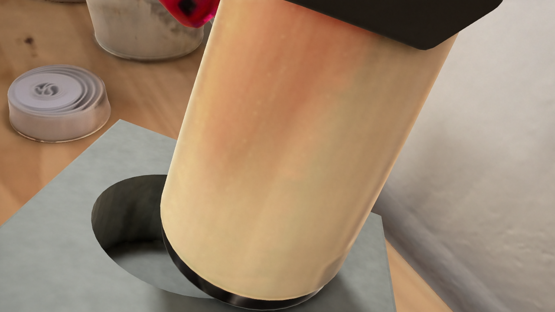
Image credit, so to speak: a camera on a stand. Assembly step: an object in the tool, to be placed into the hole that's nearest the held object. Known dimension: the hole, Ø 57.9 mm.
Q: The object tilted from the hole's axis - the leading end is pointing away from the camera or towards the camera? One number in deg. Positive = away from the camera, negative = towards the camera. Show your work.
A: If it were straight, the object would be seen about 57° from end-on
It's seen about 41° from end-on
Its tail end leans 57 - 41 = 16° towards the camera, so its leading end points away from the camera
=> 16

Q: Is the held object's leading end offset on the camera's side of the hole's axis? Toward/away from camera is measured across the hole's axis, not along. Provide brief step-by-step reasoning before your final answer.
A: Leading end at (252, 229), hole at (191, 227)
Gap along the axis ≈ 9.2 mm
Pushed straight in, it lands at (242, 253)
Its miss has a component of 6.6 px towards the camera
Scale that way ≈ 1.97 px/mm
Offset = 6.6 / 1.97 = 3.4 mm
=> yes

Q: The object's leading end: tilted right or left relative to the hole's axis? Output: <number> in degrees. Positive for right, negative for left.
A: 1

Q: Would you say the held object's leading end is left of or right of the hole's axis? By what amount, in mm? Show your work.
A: Leading end at (252, 229), hole at (191, 227)
Gap along the axis ≈ 9.2 mm
Pushed straight in, it lands at (242, 253)
Its miss has a component of 57.0 px right
Scale that way ≈ 3.32 px/mm
Offset = 57.0 / 3.32 = 17.2 mm
=> right, 17.2 mm

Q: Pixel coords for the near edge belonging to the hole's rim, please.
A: (162, 289)

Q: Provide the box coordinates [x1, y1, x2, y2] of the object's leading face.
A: [161, 165, 336, 310]

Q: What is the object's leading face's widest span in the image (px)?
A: 180 px

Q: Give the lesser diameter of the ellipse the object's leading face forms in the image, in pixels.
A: 138 px

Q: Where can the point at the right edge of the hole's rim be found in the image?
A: (280, 260)

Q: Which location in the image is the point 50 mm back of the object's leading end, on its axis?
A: (305, 94)

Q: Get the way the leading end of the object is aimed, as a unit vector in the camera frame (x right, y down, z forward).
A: [-0.28, 0.71, 0.65]

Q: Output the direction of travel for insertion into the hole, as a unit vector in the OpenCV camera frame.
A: [-0.34, 0.84, 0.42]

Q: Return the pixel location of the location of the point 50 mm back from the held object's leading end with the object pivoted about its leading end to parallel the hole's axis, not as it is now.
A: (315, 73)

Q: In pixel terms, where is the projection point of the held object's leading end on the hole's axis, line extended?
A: (199, 203)
